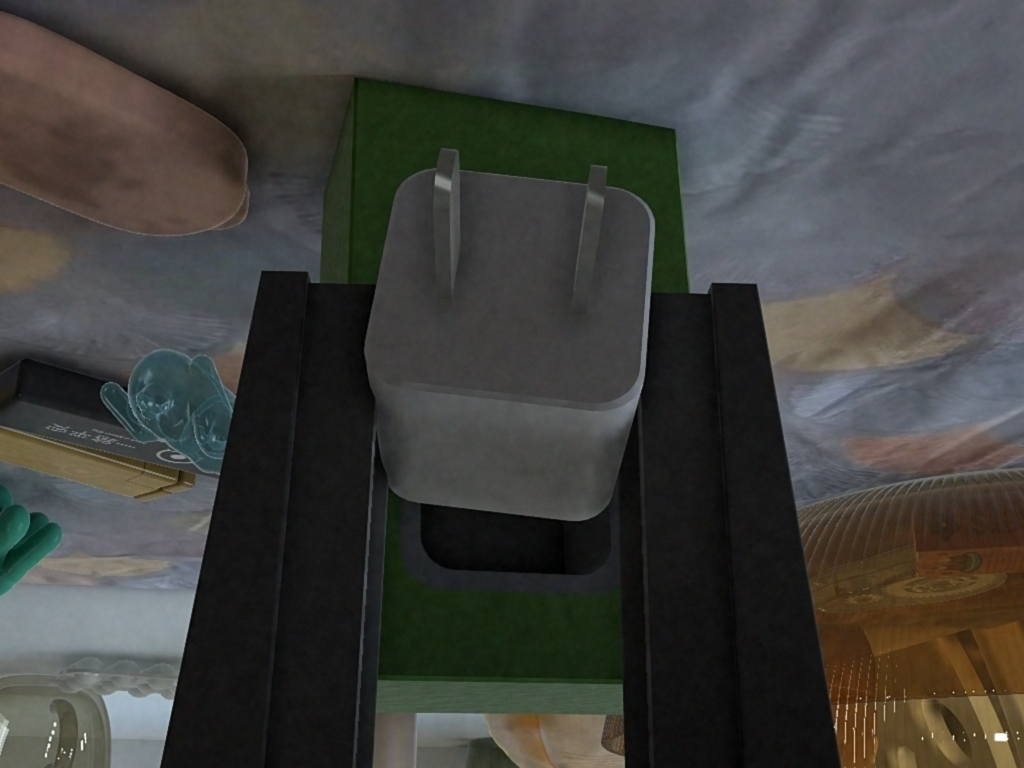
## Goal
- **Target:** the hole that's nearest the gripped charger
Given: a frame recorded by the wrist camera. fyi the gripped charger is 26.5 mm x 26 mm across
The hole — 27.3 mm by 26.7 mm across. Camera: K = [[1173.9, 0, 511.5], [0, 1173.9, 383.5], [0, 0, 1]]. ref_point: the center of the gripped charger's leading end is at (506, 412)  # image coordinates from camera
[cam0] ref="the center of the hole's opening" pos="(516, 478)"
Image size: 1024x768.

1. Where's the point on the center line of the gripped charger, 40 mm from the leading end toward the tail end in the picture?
(519, 205)
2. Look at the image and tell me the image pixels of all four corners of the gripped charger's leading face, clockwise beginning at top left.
(412, 306), (625, 331), (610, 527), (376, 499)
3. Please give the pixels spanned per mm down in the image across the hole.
6.8
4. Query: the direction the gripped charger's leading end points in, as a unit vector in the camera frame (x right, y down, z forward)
[-0.03, 0.48, 0.88]
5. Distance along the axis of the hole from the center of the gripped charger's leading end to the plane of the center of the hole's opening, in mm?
25.9 mm
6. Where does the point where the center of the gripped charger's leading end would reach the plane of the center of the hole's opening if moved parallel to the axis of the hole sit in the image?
(455, 476)
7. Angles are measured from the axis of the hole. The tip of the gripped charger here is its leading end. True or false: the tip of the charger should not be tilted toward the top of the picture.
False
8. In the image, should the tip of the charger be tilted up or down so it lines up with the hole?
up
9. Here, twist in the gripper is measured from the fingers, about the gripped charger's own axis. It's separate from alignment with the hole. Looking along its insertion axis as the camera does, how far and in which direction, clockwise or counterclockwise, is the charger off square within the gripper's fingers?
It's 6° clockwise off square in the fingers.
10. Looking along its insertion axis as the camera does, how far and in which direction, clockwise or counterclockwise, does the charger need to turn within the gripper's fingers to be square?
It needs to turn 6° counterclockwise in the fingers.
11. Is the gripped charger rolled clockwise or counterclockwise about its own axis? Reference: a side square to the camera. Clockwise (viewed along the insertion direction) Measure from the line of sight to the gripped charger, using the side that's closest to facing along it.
Clockwise
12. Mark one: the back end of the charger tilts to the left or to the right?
left
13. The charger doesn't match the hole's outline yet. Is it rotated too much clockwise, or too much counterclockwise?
It's rotated too much clockwise.
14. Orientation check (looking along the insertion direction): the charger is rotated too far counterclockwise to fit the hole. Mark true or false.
False
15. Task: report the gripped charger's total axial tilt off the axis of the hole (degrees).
15°
